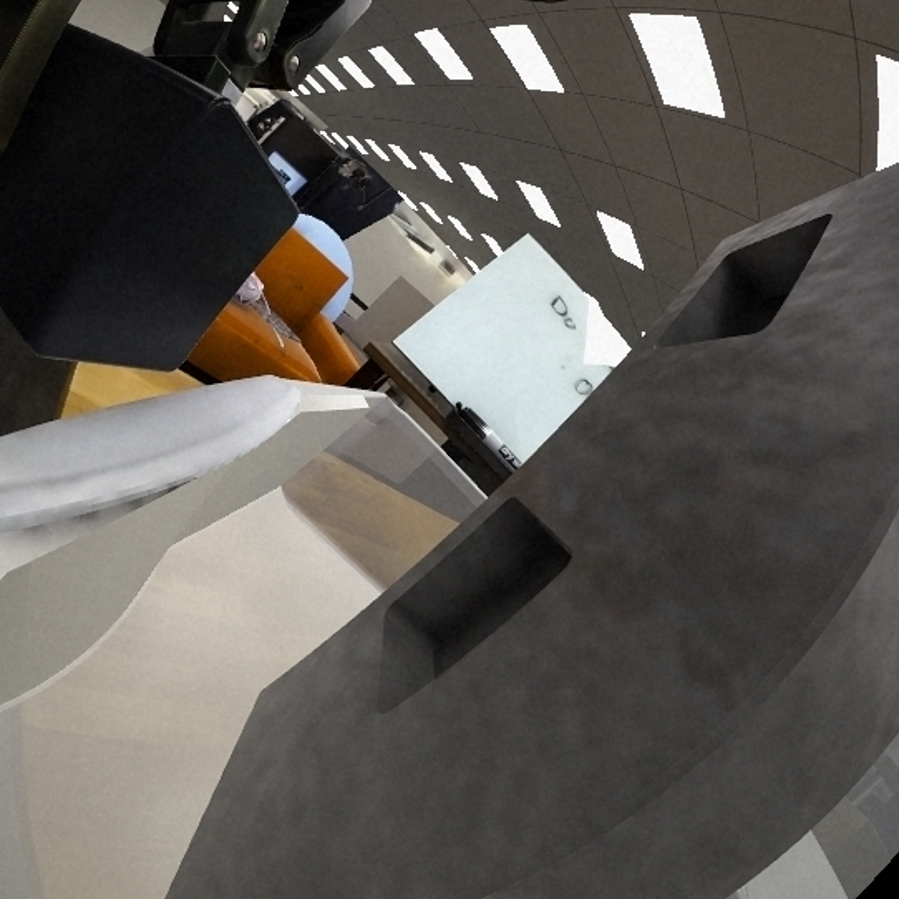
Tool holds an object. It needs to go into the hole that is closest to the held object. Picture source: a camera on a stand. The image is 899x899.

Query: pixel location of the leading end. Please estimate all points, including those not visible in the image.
(189, 265)
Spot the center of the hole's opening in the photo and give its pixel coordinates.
(458, 591)
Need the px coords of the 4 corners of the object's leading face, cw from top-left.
(227, 89), (304, 215), (176, 375), (26, 359)
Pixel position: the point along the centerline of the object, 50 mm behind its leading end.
(41, 137)
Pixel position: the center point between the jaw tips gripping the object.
(49, 193)
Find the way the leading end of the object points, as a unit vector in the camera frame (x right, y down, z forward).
[0.76, 0.65, -0.02]
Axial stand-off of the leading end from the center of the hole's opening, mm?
62.4 mm
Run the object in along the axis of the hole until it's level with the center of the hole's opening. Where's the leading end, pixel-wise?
(515, 597)
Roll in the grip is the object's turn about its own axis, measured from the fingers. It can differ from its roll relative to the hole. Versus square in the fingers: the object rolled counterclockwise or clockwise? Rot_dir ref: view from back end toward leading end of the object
counterclockwise
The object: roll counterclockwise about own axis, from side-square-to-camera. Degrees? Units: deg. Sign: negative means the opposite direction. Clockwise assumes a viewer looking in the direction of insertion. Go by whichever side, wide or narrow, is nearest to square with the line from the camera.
-5.1
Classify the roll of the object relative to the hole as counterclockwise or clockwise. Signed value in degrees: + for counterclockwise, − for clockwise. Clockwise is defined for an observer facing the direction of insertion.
-0.1
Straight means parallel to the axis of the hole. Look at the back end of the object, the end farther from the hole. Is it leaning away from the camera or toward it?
Away
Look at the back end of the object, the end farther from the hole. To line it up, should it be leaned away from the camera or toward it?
Toward it
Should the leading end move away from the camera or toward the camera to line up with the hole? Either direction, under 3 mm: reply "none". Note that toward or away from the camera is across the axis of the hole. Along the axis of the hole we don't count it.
away
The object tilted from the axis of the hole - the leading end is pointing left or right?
right
